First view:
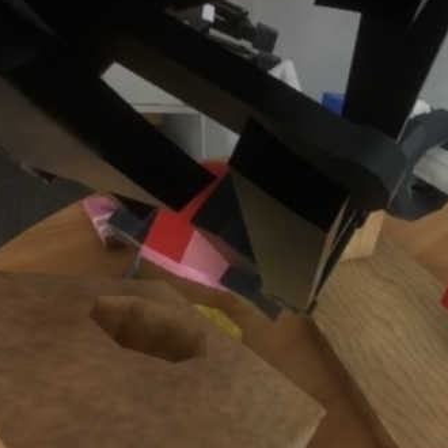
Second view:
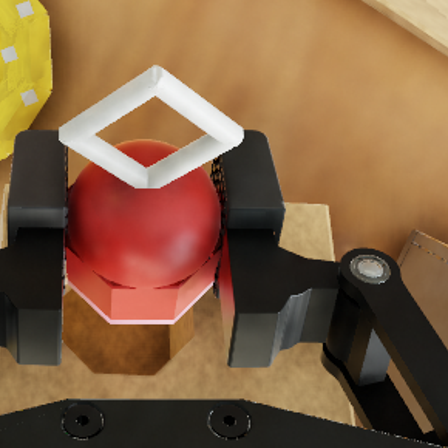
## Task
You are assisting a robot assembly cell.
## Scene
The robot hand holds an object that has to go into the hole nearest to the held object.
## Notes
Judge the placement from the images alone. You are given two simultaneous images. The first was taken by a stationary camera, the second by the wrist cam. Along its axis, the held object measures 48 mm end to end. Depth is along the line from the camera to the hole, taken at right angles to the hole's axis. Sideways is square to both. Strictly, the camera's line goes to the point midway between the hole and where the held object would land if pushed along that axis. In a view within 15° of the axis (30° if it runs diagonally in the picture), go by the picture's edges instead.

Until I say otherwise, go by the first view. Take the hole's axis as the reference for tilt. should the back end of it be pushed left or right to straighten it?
right
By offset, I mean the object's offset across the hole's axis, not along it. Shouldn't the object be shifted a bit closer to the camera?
Yes
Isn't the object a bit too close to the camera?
No
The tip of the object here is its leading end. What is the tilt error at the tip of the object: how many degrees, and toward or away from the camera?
6° toward the camera
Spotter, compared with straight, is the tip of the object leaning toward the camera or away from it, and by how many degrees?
Toward the camera, 6°
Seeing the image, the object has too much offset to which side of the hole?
The right
